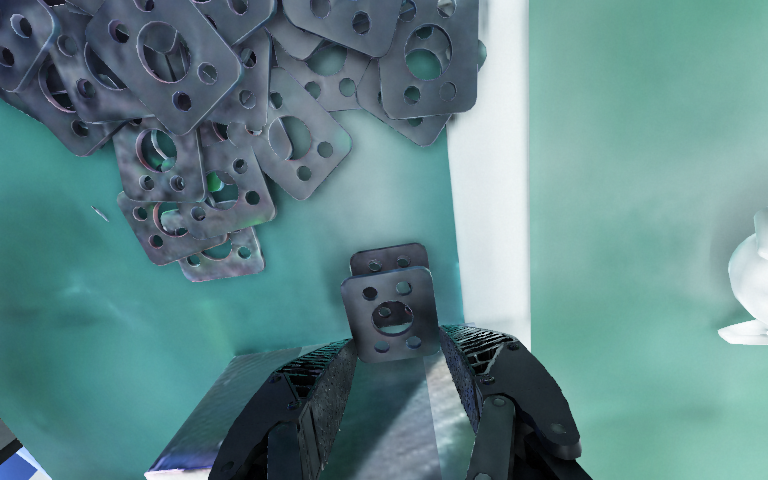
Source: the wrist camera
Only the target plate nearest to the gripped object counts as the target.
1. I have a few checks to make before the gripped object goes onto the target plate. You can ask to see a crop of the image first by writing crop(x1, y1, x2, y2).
crop(280, 210, 490, 420)
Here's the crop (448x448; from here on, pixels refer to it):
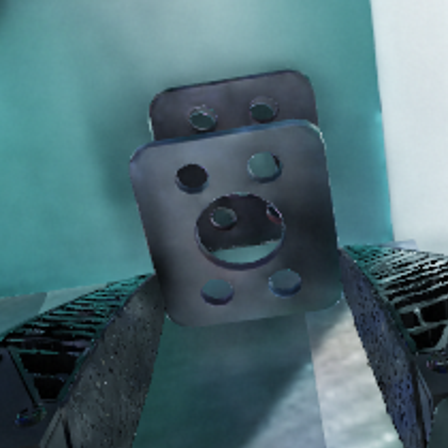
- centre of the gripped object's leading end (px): [240, 226]
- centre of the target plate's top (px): [242, 167]
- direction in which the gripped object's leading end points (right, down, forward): [0.02, -0.31, 0.95]
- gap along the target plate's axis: 27.9 mm
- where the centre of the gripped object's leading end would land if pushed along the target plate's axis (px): [239, 175]

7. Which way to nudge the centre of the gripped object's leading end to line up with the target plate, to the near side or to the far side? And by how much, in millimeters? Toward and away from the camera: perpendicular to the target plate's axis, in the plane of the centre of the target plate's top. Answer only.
3.1 mm to the near side

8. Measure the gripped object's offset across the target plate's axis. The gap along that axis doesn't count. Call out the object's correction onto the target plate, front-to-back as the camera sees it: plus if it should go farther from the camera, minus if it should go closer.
-3.1 mm

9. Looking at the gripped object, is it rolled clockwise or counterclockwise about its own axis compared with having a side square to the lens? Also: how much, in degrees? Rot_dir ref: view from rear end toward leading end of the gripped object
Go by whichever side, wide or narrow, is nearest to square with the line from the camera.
9° counterclockwise

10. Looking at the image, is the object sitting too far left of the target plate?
Yes

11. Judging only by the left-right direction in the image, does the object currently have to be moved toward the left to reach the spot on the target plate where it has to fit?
No
